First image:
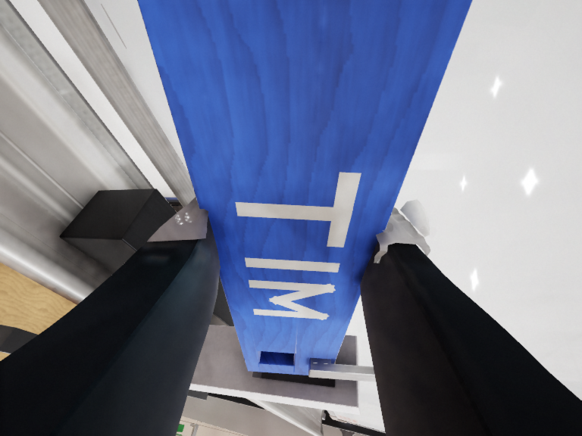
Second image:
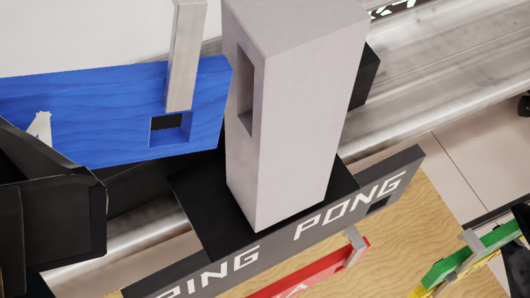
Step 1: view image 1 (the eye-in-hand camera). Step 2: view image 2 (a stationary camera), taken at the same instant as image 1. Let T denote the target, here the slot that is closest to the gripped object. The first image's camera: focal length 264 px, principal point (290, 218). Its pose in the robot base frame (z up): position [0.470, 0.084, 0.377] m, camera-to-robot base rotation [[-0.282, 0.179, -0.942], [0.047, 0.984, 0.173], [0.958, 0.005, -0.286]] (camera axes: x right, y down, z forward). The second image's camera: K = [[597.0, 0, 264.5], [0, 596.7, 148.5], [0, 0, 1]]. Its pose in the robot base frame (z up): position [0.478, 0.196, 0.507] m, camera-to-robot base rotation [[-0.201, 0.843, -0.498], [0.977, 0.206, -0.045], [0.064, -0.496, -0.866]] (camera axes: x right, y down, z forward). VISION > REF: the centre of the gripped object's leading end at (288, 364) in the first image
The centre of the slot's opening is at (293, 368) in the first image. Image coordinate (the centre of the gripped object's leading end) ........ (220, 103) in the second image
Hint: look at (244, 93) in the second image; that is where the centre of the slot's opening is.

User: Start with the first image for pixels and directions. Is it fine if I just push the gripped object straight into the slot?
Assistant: No. Tilt the gripped object's tail end 13 degrees to the left and 6 degrees toward the bottom of the picture, pivoting on its leading end. Roll it 5 degrees clockwise, as seen from its tail end. Then guide it straight in.
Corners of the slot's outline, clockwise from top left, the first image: (257, 351), (335, 358), (335, 387), (252, 377)
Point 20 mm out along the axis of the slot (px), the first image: (283, 357)
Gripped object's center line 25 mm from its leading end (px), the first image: (289, 342)
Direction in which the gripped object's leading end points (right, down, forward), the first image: [-0.02, 0.72, 0.69]
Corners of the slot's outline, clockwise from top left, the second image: (237, 41), (254, 66), (251, 138), (237, 115)
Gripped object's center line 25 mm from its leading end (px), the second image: (146, 114)
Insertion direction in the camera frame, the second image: [0.88, -0.39, 0.29]
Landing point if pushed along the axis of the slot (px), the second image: (245, 93)
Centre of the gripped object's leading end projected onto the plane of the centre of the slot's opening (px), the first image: (293, 368)
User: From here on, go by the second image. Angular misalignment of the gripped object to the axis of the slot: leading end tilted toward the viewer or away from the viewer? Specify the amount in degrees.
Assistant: 6 degrees away
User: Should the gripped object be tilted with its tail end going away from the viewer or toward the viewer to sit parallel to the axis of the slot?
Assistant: Away
